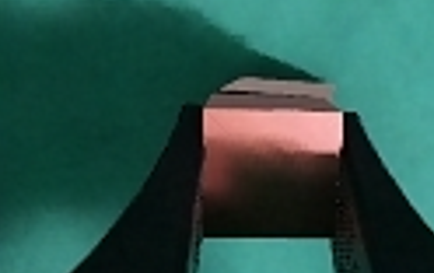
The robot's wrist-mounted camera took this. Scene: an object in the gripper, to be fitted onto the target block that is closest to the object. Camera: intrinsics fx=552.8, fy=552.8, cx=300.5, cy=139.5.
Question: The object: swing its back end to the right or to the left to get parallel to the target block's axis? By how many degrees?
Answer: left, 13°

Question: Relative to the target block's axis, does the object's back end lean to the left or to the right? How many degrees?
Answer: right, 13°

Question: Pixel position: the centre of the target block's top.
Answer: (269,145)

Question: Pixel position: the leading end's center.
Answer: (266,148)

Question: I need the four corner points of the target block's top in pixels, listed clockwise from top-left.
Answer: (217,88), (327,97), (320,200), (214,190)

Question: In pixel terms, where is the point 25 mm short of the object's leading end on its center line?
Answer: (270,171)

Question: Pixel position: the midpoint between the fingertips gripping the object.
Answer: (268,135)

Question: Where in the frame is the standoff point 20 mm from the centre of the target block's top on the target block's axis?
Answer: (254,163)

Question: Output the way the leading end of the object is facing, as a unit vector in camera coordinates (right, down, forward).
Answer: [-0.10, -0.19, 0.98]

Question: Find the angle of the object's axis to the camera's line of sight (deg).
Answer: 12°

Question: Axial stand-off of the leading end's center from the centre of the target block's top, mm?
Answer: Can't tell exactly from this far: about 0 to 9 mm. A closer look would settle it.

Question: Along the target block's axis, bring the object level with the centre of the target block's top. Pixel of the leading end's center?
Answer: (269,145)

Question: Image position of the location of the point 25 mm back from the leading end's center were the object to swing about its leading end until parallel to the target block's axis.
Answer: (245,174)
